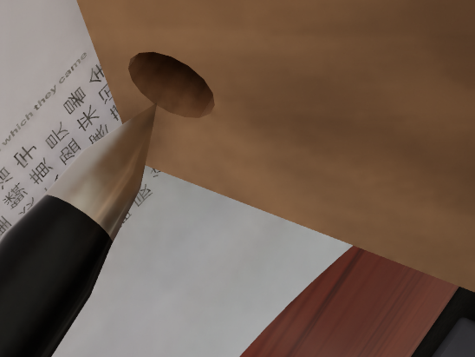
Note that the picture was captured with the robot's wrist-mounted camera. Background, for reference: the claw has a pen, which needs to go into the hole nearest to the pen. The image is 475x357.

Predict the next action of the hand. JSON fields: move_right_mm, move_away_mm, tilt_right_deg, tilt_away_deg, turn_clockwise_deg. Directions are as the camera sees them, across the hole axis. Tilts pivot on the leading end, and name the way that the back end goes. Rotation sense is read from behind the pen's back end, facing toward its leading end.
{"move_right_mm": 0.2, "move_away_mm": -0.4, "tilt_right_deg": 1, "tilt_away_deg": -2, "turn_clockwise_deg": 0}
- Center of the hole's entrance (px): (170, 86)
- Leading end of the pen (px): (157, 102)
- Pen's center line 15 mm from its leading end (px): (76, 220)
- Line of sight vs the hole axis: 59°
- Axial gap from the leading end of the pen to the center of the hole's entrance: 2.2 mm
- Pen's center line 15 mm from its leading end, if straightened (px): (78, 220)
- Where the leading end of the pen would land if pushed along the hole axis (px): (167, 86)
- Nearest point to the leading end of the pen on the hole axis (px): (159, 101)
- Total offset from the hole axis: 0.4 mm
